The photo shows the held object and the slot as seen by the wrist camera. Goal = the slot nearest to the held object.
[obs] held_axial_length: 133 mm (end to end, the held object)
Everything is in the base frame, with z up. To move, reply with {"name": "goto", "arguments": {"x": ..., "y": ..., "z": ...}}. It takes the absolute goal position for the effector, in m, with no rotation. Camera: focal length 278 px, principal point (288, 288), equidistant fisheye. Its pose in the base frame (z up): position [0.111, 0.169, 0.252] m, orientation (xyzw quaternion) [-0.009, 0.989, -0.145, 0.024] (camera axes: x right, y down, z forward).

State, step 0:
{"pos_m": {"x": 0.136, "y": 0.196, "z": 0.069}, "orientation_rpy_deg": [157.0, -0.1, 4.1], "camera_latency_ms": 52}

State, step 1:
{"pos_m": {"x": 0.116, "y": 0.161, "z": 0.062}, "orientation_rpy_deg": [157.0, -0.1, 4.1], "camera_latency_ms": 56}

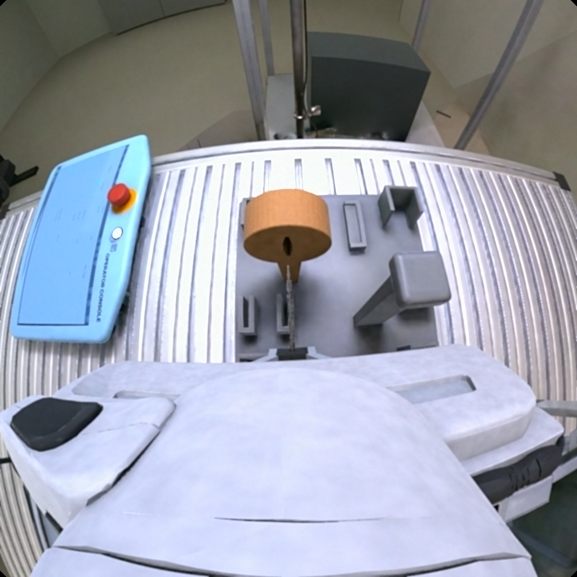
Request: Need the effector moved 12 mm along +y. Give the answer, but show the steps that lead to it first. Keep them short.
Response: Now at {"x": 0.116, "y": 0.161, "z": 0.062}
Move by {"x": 0.000, "y": 0.012, "z": 0.000}
x: 0.116 + 0.000 = 0.116
y: 0.161 + 0.012 = 0.173
z: 0.062 + 0.000 = 0.062
=> {"name": "goto", "arguments": {"x": 0.116, "y": 0.173, "z": 0.062}}
